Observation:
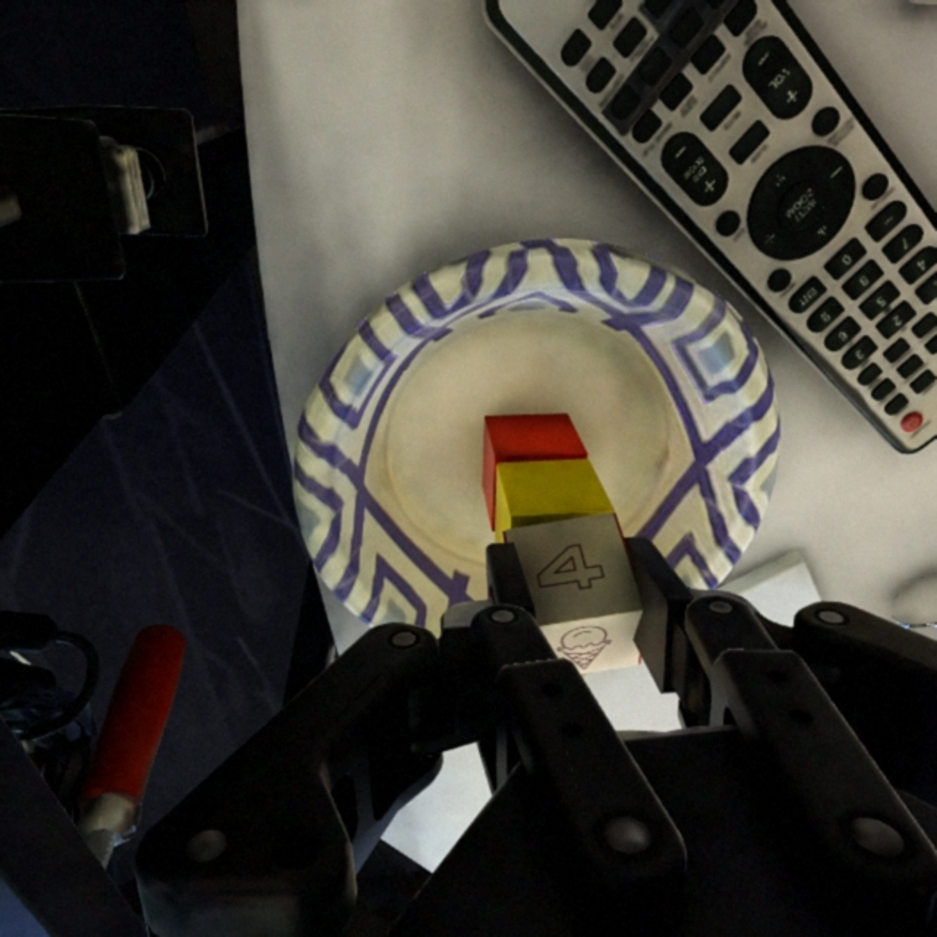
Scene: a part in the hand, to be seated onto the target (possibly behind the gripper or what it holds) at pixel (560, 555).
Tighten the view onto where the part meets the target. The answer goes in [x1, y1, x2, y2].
[450, 400, 730, 680]
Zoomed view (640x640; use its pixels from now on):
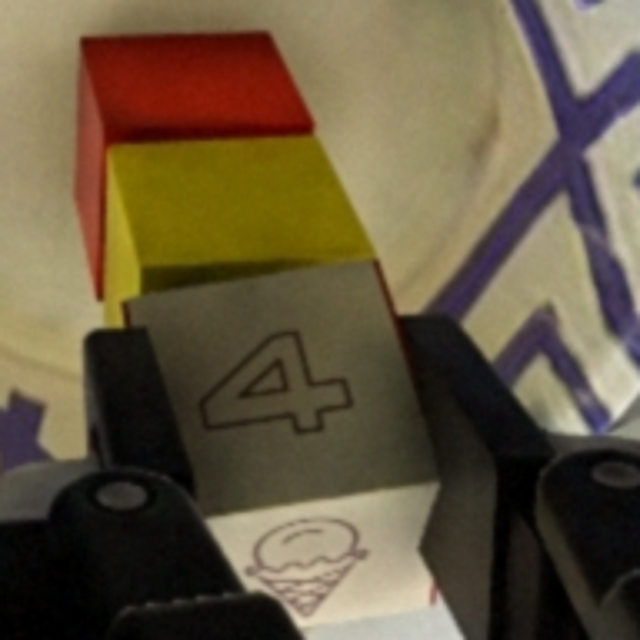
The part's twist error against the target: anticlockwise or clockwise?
The twist error is anticlockwise.
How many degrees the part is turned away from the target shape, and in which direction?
9° counterclockwise
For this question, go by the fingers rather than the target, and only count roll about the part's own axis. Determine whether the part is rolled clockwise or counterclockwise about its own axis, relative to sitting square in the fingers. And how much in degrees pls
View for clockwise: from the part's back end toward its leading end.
counterclockwise, 8°
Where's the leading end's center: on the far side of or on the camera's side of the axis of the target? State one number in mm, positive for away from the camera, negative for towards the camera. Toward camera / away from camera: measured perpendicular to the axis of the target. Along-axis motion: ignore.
-6
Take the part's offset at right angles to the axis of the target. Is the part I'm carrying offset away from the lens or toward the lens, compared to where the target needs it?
It's offset toward the lens.
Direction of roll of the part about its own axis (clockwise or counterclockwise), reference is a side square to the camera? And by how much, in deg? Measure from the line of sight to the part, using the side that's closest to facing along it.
clockwise, 5°
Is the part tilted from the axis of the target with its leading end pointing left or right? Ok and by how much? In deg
right, 5°
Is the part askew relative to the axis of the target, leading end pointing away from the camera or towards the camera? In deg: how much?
towards, 15°
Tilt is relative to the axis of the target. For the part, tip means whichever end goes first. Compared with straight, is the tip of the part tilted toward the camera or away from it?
The tip is tilted 15° toward the camera.
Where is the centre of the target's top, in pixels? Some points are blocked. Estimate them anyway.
[252, 357]
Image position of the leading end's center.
[252, 347]
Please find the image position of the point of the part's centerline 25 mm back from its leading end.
[296, 536]
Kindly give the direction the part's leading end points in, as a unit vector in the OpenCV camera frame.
[-0.10, -0.73, 0.68]
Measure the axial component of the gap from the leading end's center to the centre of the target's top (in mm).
6 mm
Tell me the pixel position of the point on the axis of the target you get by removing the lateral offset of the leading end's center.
[262, 386]
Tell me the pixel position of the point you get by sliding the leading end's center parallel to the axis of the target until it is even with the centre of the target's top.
[242, 319]
